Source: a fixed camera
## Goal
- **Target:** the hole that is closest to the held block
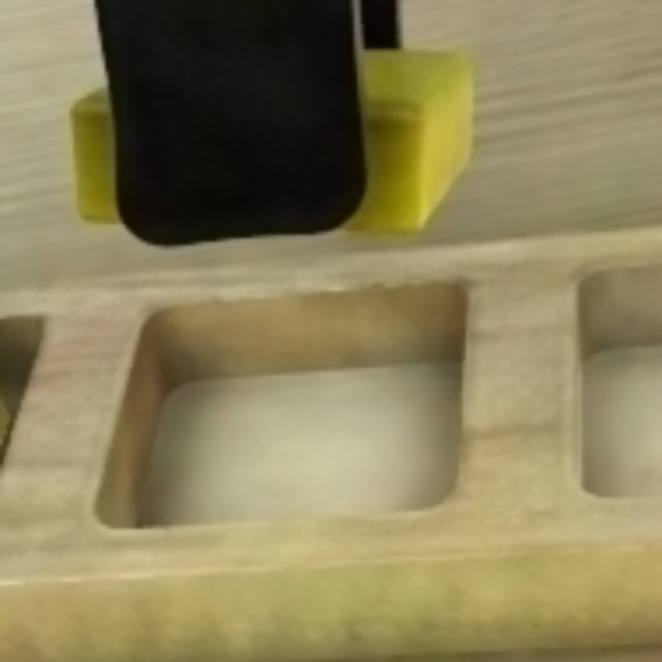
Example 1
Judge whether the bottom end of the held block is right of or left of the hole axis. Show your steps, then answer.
Lower end at (285, 191), hole at (287, 397)
Gap along the axis ≈ 28.7 mm
Pushed straight in, it lands at (332, 423)
Its miss has a component of 38.1 px right
Scale that way ≈ 9.21 px/mm
Offset = 38.1 / 9.21 = 4.1 mm
=> Right
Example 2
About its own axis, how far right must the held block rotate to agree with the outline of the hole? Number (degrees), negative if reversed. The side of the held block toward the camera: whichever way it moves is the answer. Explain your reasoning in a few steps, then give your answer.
Across its lower end, its midline runs from (129, 185) to (448, 197)
Matched to the hole, that would run from (125, 189) to (449, 193)
So it's rolled about 6° left
=> 6
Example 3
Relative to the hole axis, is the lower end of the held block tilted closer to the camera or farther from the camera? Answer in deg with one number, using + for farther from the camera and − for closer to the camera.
-18
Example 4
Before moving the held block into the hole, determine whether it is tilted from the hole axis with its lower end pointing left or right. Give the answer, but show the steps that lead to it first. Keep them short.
Lower end at (285, 191)
10 mm back along its center line: (283, 83)
If it were straight, that would be at (266, 97)
The difference has a component of 19.5 px right
At about 10.8 px/mm, that's 19.5 / 10.8 = 1.8 mm
Its tail end leans asin(1.8 / 10) = 10° that way, so its lower end points left
=> Left
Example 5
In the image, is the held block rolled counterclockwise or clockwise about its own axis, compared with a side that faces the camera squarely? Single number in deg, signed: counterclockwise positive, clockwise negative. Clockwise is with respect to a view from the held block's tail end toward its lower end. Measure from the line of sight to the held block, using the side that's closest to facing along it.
-14
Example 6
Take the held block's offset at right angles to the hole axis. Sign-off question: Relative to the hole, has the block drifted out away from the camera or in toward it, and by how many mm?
In toward the camera, 6.0 mm
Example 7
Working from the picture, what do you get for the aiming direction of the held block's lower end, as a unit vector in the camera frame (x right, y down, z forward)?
[0.02, 0.88, 0.47]
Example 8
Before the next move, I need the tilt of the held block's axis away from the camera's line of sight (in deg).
77 degrees
